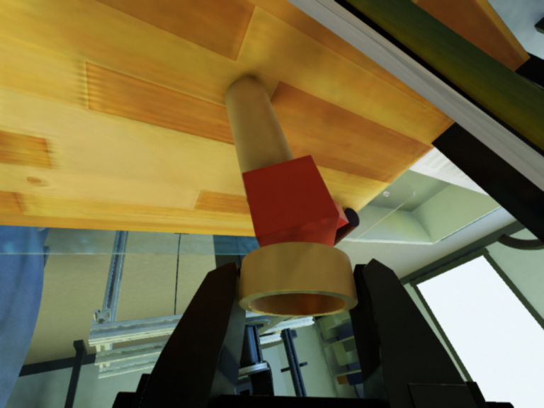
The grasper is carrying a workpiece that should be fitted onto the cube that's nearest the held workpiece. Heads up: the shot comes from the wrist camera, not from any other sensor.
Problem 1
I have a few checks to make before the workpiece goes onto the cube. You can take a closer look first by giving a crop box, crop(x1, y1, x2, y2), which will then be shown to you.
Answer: crop(230, 170, 410, 350)
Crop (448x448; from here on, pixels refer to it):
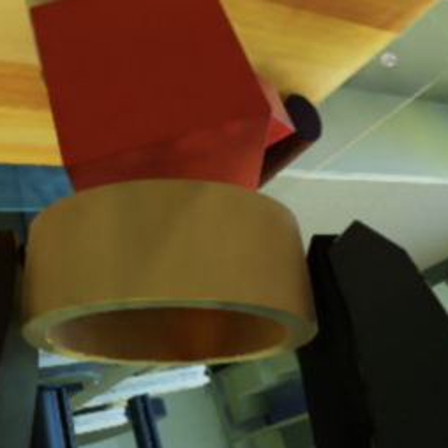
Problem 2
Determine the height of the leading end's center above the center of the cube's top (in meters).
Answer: 0.0055 m
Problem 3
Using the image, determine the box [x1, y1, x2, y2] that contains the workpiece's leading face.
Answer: [29, 178, 298, 277]
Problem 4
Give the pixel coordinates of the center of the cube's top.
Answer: (173, 185)
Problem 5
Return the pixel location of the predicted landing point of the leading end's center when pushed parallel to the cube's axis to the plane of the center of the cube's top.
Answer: (151, 204)
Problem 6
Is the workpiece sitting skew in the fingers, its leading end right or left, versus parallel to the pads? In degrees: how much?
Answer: 0°
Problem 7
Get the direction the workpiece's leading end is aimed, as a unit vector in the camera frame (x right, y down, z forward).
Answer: [0.01, -0.82, 0.58]
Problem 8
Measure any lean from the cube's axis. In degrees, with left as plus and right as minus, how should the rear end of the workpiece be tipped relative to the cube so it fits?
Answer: -14°
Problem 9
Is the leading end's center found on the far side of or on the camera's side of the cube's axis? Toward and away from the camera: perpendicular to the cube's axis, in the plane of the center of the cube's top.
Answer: Far side
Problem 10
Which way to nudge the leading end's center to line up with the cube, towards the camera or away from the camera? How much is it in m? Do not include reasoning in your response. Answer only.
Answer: Towards, 0.0048 m
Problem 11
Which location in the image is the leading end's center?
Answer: (161, 236)
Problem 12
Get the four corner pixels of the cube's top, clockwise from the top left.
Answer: (62, 168), (276, 109), (257, 198), (94, 243)
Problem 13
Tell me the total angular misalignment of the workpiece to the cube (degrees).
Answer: 14°
